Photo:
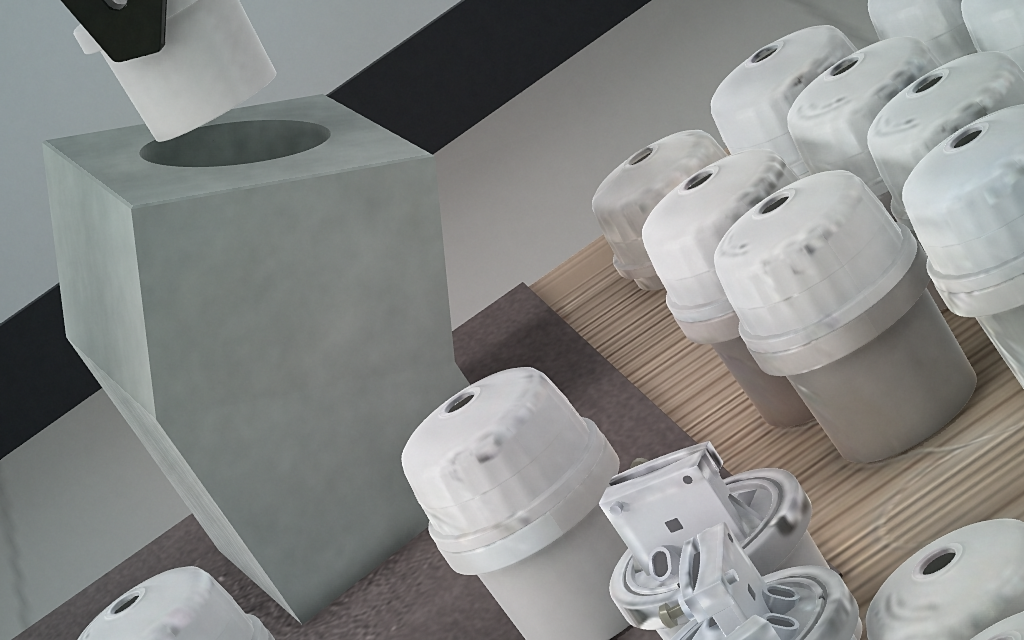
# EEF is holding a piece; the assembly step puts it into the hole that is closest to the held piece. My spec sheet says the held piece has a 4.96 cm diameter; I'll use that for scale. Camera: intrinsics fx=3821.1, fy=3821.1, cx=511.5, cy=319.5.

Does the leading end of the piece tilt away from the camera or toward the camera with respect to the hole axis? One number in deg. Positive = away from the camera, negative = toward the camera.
-4
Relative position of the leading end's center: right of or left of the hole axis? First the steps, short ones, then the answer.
Leading end at (216, 107), hole at (235, 142)
Gap along the axis ≈ 10.9 mm
Pushed straight in, it lands at (220, 144)
Its miss has a component of 14.3 px left
Scale that way ≈ 3.52 px/mm
Offset = 14.3 / 3.52 = 4.1 mm
=> Left
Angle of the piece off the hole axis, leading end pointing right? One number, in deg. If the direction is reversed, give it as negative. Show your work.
Leading end at (216, 107)
20 mm back along its center line: (181, 46)
If it were straight, that would be at (209, 38)
The difference has a component of 27.8 px left
At about 3.55 px/mm, that's 27.8 / 3.55 = 7.8 mm
Its back end leans asin(7.8 / 20) = 23° that way, so its leading end points right
=> 23
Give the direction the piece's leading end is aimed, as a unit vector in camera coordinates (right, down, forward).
[0.48, 0.85, 0.22]
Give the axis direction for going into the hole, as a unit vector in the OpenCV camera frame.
[0.09, 0.96, 0.27]
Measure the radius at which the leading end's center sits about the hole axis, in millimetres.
4.1 mm
